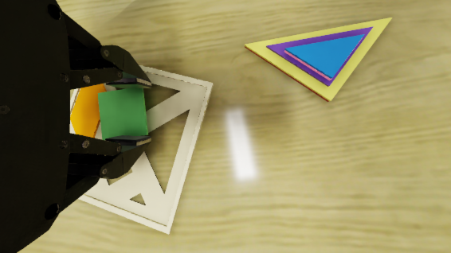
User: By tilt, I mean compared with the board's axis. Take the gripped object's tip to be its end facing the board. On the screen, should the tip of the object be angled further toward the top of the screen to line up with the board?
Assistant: No
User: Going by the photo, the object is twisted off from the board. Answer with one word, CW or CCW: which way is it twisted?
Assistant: CCW
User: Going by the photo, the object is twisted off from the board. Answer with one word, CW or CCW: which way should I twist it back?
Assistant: CW
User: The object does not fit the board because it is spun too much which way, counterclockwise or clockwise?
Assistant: counterclockwise
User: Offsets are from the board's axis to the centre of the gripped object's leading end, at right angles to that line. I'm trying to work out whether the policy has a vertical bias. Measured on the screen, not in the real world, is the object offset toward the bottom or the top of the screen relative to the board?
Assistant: Top
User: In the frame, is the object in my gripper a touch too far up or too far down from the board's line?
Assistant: up
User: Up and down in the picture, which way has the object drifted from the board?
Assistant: Up
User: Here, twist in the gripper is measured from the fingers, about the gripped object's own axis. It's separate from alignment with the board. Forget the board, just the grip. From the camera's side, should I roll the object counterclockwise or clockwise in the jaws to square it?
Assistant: clockwise
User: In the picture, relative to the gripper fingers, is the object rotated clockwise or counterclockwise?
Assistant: It's rotated counterclockwise.
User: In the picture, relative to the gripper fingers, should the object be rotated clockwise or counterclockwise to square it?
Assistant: It should be rotated clockwise.
